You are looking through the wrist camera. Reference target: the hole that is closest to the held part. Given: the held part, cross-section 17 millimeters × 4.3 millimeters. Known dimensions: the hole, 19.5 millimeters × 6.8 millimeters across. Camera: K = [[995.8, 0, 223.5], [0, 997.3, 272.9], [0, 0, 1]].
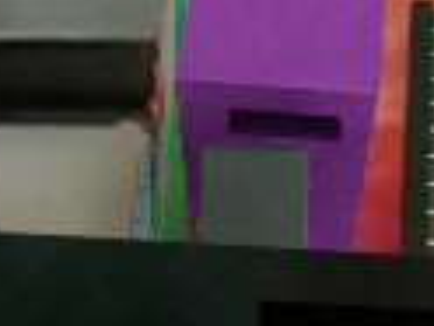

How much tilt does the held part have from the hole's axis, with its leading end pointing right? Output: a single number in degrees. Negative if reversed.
-5
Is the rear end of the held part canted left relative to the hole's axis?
no
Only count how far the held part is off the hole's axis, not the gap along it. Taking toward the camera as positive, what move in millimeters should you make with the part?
-3.9 mm
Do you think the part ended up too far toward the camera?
Yes
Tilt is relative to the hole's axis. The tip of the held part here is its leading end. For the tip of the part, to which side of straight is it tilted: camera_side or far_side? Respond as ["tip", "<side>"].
["tip", "camera_side"]
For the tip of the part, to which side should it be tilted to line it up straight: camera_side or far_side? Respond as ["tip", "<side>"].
["tip", "far_side"]
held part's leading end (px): (255, 144)
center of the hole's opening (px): (283, 125)
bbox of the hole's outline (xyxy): [225, 109, 342, 142]
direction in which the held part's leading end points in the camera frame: [0.04, -0.97, 0.26]
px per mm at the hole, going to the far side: 3.7
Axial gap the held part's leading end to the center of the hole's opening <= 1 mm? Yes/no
no
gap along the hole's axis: 7.4 mm
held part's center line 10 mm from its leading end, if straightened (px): (248, 196)
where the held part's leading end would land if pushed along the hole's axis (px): (260, 107)
